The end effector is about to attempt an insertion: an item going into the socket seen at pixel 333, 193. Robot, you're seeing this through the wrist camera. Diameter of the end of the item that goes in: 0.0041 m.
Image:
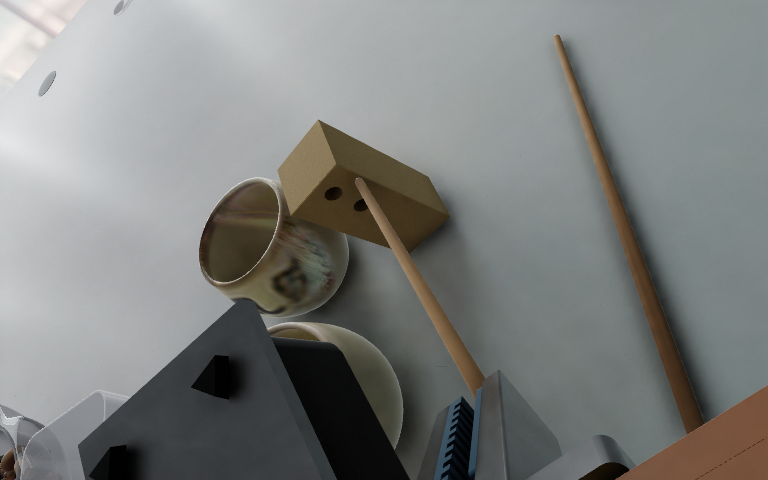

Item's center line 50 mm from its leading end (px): [402, 256]
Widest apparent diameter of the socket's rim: 19 px
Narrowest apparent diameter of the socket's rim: 13 px
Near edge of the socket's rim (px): [330, 187]
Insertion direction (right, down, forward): [-0.32, -0.74, 0.59]
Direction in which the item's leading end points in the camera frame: [-0.37, -0.65, 0.67]
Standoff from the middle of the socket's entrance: 2.1 mm
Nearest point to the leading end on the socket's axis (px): [334, 197]
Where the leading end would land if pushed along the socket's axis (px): [356, 176]
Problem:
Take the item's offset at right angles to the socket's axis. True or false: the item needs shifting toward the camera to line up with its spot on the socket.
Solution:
False
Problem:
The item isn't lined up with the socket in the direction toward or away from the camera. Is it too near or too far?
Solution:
Too near
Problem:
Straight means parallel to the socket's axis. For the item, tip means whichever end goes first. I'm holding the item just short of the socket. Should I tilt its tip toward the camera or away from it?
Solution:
Toward the camera.
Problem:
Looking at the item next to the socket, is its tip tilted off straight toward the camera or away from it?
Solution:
Its tip is tilted off away from the camera.
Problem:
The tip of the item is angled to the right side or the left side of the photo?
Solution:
It is angled to the left side.
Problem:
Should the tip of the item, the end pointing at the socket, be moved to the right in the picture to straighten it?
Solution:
Yes
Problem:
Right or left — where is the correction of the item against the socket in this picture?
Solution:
Left
